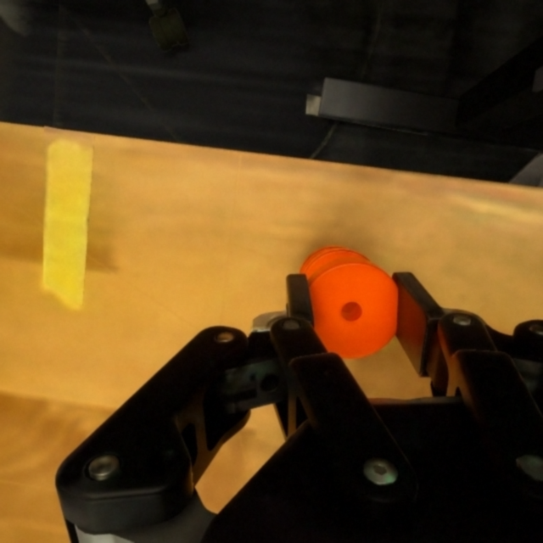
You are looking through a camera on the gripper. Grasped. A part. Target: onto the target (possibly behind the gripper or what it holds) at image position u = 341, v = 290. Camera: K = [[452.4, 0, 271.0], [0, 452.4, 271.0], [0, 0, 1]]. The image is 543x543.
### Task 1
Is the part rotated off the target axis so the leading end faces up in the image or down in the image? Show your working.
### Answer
Leading end at [347, 303]
10 mm back along its center line: [352, 312]
If it were straight, that would be at [350, 309]
The difference has a component of 2.9 px down in the image
At about 2.71 px/mm, that's 2.9 / 2.71 = 1.1 mm
Its back end leans asin(1.1 / 10) = 6° that way, so its leading end points up in the image
Answer: up

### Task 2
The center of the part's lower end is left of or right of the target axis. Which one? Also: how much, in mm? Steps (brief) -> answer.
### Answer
Leading end at [347, 303], target at [341, 290]
Gap along the axis ≈ 32.2 mm
Pushed straight on, it lands at [340, 289]
Its miss has a component of 0.9 px left
Scale that way ≈ 2.22 px/mm
Offset = 0.9 / 2.22 = 0.4 mm
Answer: left, 0.4 mm

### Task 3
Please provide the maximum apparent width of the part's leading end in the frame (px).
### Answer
97 px

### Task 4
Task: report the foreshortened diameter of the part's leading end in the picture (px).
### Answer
91 px

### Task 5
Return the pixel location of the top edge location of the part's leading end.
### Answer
[349, 256]

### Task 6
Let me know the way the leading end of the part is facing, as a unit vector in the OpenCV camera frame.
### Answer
[0.00, -0.24, 0.97]

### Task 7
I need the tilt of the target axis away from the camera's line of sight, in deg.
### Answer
11°
